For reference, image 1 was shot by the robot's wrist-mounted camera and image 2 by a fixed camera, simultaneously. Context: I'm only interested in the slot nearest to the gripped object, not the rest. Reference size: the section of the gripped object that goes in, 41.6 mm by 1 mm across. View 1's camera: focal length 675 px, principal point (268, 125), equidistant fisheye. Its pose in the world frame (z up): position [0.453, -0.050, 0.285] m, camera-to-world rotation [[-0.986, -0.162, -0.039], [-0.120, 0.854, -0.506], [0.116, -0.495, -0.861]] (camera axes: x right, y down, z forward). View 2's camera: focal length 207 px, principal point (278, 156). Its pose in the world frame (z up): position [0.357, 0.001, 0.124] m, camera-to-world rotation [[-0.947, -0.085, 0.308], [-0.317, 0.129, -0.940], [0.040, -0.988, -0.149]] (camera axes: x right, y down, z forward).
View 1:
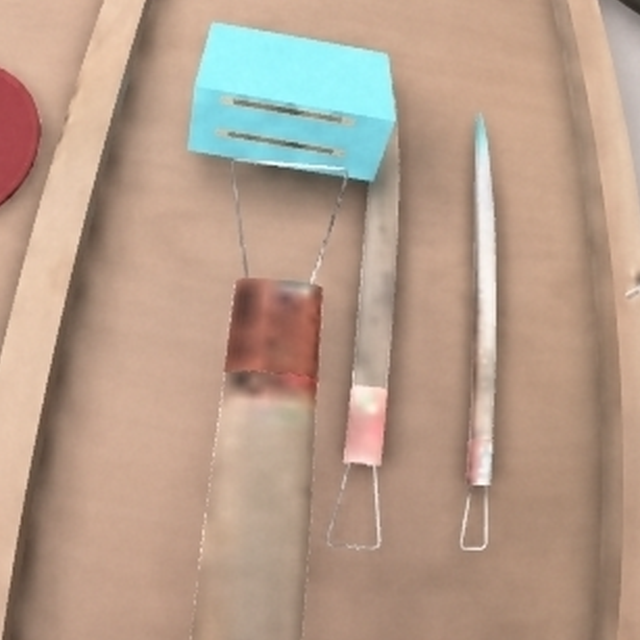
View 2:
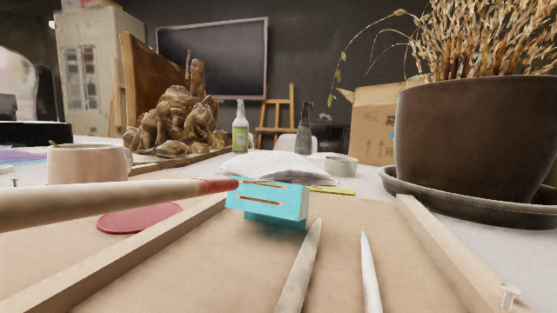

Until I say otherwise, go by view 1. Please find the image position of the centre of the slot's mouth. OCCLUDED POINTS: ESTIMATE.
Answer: (288, 110)
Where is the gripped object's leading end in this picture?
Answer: (290, 163)
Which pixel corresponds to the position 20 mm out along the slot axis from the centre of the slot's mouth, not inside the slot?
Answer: (285, 145)
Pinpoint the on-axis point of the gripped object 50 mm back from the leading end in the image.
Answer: (279, 290)
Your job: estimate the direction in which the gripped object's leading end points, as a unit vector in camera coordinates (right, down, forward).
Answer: [0.09, -0.75, 0.66]
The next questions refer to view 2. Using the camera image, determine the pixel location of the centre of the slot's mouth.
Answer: (261, 183)
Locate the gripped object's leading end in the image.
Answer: (251, 180)
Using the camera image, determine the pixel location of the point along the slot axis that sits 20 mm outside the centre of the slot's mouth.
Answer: (253, 181)
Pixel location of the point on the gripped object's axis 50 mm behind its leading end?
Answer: (219, 184)
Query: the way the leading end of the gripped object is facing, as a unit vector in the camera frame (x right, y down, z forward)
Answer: [0.29, 0.06, 0.95]
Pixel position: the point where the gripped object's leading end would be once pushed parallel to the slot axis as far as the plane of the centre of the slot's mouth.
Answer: (263, 183)
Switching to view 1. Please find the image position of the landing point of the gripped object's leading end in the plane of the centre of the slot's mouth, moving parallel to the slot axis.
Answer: (294, 110)
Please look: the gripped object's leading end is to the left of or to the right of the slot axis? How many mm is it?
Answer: right, 2.3 mm
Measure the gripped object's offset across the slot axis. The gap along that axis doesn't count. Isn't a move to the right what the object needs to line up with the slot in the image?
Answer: No
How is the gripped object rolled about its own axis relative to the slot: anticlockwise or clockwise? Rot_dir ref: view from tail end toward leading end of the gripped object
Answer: anticlockwise
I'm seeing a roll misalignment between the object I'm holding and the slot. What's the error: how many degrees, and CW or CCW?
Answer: 7° CCW
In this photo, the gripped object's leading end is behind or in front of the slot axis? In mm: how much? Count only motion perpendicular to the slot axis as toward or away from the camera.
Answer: in front, 0.4 mm
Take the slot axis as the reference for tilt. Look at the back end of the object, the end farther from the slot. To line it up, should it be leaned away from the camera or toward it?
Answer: Toward it
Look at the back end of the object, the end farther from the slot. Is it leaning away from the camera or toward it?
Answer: Away
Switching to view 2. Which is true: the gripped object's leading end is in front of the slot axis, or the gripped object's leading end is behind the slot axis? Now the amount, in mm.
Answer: in front, 2.1 mm
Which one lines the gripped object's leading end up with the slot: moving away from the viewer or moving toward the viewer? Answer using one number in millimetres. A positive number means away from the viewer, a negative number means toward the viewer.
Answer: 2.1
